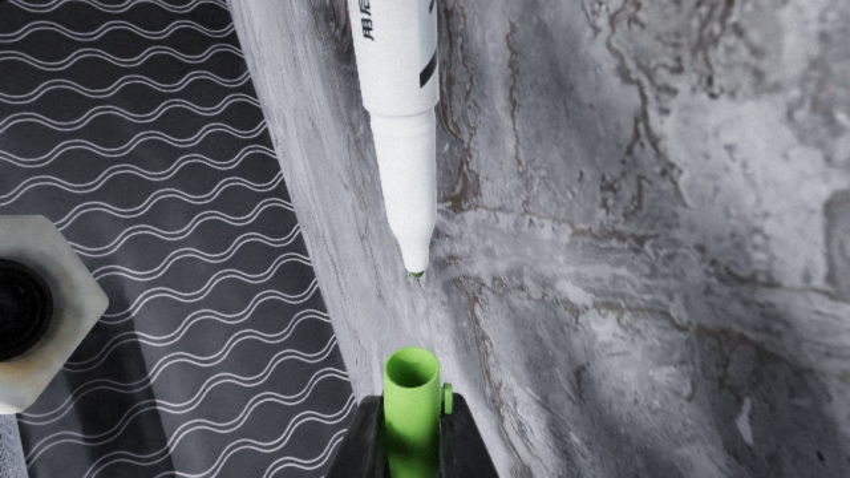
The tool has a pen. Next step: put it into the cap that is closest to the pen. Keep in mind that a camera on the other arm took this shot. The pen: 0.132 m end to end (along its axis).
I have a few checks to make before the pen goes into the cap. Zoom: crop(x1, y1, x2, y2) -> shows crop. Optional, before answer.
crop(150, 58, 570, 478)
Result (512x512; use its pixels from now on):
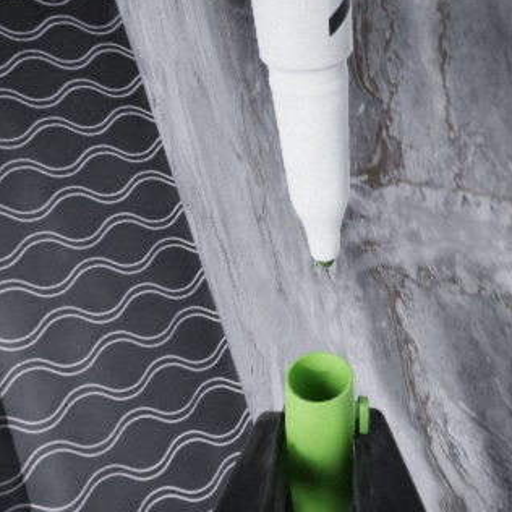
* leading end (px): (326,266)
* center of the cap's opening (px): (319,376)
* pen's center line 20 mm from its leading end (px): (315,150)
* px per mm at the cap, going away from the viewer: 4.9
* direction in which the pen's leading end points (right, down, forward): [0.06, 0.77, 0.63]
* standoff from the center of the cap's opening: 18.5 mm
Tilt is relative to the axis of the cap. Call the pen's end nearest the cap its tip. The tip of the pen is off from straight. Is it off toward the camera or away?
away
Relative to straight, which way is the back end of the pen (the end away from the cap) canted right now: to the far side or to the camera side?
Camera side
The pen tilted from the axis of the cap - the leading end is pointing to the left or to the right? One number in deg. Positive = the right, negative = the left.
3
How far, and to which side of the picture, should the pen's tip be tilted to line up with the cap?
3° to the left
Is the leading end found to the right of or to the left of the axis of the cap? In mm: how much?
1.6 mm right
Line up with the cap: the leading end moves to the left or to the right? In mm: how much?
1.6 mm left
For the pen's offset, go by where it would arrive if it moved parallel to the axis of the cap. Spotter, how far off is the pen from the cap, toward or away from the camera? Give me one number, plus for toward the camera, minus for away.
-4.6 mm
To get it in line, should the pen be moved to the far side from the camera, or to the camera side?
To the camera side, 4.6 mm.
